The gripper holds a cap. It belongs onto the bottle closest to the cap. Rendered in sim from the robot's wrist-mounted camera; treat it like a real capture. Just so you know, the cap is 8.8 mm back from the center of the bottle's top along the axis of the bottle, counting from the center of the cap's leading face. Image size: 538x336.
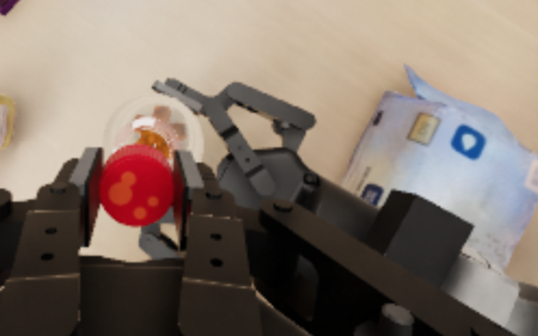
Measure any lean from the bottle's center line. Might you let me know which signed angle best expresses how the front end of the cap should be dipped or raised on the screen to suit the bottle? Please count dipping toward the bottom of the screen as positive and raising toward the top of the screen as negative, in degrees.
+12°
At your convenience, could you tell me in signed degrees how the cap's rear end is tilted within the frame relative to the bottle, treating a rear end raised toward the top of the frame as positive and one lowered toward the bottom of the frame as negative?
-12°
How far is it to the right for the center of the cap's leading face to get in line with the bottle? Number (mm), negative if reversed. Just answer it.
3
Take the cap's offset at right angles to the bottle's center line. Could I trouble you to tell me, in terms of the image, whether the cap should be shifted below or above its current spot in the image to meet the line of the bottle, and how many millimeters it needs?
Above, 9 mm
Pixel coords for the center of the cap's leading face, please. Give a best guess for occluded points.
(137, 177)
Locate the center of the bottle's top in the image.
(145, 154)
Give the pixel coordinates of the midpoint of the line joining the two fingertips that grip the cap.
(137, 178)
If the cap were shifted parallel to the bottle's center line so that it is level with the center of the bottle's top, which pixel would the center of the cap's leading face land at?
(138, 175)
